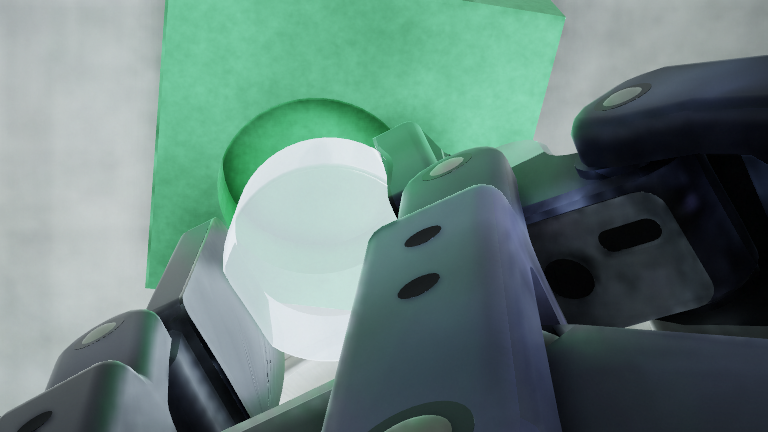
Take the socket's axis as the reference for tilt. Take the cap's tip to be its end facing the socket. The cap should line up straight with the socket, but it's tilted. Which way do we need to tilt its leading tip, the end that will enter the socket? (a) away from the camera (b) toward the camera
b
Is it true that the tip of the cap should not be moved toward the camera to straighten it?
No
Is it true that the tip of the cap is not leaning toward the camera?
Yes
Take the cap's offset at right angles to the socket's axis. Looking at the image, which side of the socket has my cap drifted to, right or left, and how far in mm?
Right, 1.9 mm
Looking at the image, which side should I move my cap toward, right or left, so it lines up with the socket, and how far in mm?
Left, 1.9 mm
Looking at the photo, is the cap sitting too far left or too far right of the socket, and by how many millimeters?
Too far right, 1.9 mm
